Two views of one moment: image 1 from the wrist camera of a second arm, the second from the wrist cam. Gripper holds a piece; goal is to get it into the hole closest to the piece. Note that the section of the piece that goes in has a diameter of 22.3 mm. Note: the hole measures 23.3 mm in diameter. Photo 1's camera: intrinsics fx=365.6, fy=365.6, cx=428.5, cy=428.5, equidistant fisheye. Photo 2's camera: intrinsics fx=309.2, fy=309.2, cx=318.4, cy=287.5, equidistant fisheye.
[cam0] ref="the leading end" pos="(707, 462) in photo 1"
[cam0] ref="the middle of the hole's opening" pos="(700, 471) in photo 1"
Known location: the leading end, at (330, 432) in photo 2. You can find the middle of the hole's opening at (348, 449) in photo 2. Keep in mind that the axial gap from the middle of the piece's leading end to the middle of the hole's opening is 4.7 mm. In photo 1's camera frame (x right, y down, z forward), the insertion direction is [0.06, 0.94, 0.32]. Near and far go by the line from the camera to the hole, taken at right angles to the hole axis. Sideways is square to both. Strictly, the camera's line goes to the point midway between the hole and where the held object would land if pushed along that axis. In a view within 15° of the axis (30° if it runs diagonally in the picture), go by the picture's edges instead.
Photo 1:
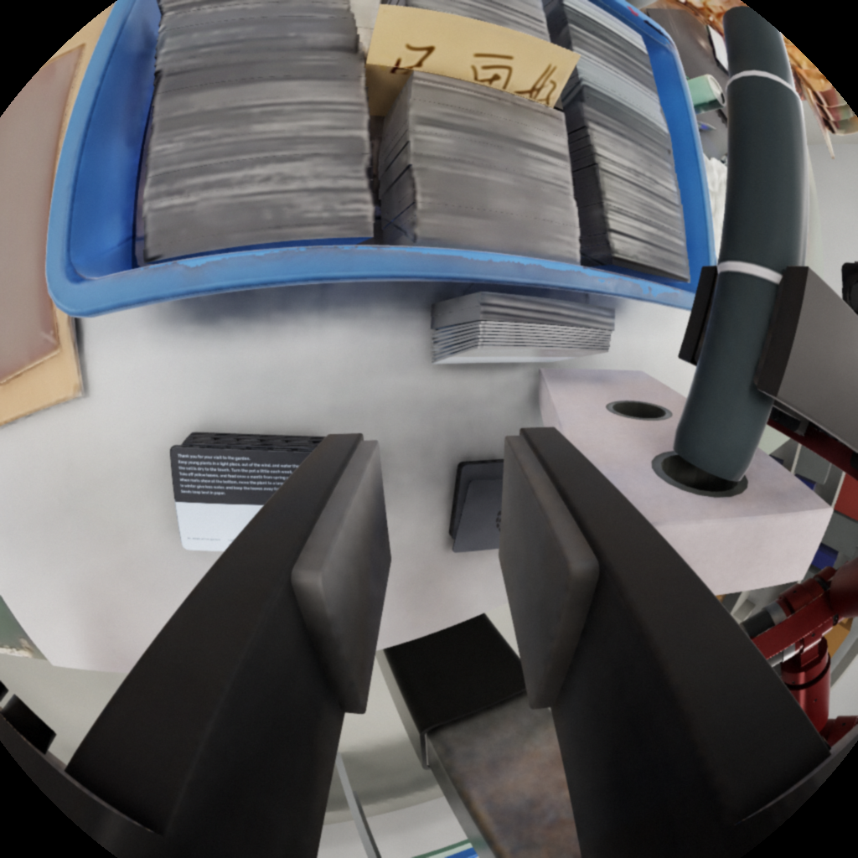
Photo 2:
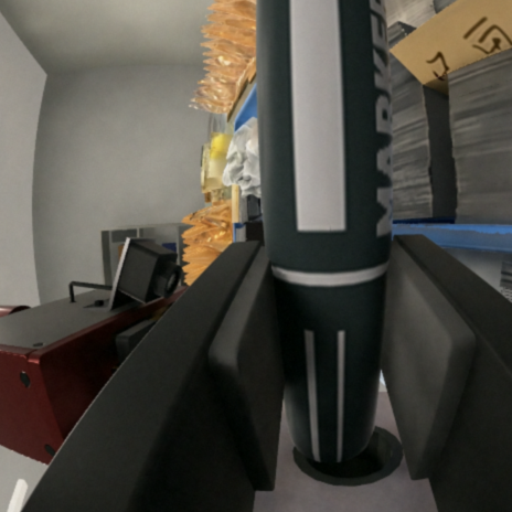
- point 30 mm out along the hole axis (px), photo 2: (349, 344)
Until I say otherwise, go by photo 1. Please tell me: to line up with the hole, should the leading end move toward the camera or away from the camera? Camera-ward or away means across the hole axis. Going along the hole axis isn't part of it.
away
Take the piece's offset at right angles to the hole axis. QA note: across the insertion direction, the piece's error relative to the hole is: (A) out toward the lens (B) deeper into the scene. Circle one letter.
A
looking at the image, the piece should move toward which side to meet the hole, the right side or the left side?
the left side
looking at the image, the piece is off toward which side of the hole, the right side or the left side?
the right side
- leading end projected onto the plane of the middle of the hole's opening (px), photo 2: (331, 445)
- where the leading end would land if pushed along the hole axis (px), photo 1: (703, 479)
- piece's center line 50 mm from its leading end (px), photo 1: (760, 273)
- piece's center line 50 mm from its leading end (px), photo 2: (327, 243)
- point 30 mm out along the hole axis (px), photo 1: (717, 360)
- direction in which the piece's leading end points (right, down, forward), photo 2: [0.03, 0.93, 0.37]
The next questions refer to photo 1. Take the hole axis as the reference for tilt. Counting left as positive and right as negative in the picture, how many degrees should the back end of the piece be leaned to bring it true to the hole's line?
11°
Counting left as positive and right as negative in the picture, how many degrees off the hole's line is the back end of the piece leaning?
-11°
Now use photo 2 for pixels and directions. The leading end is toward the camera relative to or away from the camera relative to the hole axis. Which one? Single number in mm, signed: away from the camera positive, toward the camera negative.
1.7
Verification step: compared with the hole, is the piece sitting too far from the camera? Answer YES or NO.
YES
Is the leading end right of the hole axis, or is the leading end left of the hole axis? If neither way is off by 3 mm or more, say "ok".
left
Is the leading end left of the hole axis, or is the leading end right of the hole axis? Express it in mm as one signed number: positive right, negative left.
-4.6
